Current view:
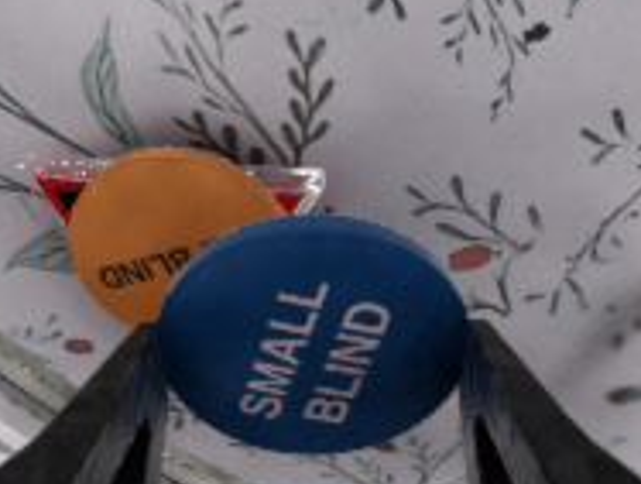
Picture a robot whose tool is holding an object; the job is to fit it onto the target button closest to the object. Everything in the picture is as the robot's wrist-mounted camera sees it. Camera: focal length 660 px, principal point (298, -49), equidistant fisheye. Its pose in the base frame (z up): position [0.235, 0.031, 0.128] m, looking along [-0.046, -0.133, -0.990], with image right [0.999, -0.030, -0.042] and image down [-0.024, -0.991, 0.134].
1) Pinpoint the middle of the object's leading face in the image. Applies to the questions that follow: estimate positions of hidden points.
(313, 338)
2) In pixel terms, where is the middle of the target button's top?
(177, 261)
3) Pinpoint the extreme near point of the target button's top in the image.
(193, 160)
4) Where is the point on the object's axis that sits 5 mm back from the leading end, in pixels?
(313, 357)
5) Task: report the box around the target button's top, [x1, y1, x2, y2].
[66, 157, 294, 347]
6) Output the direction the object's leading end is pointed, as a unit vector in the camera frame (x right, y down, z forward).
[0.02, -0.12, 0.99]
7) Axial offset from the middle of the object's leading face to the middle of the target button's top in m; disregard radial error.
0.0302 m
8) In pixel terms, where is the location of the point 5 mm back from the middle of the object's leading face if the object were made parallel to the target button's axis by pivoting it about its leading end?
(312, 358)
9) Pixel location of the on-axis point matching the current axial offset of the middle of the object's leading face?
(142, 355)
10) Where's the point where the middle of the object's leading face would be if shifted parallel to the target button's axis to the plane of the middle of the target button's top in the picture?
(316, 241)
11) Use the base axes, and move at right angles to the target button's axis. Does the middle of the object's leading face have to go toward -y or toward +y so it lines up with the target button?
-y
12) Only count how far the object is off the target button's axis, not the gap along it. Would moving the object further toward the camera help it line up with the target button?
No
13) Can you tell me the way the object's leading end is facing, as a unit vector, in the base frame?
[-0.02, -0.02, -1.00]
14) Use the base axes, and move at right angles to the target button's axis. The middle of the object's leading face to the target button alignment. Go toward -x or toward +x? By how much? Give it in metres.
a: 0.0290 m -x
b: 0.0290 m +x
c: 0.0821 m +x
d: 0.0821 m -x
a
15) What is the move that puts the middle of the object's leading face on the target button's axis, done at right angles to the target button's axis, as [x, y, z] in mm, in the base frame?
[-29.0, -5.8, 0.0]
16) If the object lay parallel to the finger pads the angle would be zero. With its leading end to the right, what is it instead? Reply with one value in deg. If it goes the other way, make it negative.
0
